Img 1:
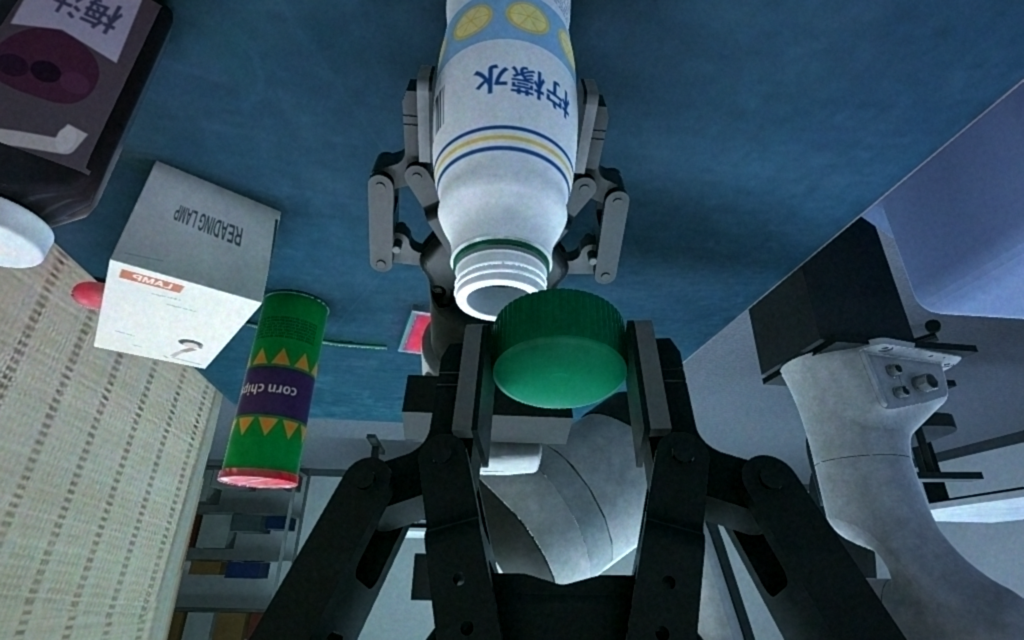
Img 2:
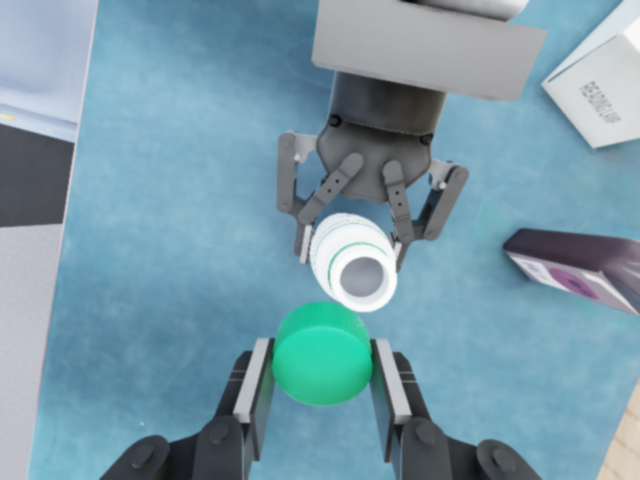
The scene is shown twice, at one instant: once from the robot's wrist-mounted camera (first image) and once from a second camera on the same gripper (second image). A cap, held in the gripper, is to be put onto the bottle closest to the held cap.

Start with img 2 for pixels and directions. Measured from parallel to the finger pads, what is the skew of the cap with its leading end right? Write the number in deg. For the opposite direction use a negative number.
0
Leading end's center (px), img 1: (558, 332)
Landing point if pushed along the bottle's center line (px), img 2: (322, 321)
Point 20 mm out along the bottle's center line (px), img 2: (370, 292)
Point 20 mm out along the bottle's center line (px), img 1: (499, 350)
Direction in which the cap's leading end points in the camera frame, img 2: [0.02, -0.33, 0.94]
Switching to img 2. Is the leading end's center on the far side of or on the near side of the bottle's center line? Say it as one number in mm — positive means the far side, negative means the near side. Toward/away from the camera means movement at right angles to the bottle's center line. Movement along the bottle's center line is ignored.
17
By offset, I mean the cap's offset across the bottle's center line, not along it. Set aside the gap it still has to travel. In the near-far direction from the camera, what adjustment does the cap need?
Move it nearer the camera.
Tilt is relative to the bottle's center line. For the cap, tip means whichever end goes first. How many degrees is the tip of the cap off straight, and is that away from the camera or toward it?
13°, toward the camera
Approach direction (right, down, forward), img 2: [0.01, -0.11, 0.99]
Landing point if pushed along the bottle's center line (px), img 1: (556, 269)
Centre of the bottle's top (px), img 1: (500, 302)
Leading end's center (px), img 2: (322, 341)
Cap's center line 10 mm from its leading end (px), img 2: (322, 357)
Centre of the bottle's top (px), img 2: (364, 281)
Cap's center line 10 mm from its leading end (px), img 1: (558, 357)
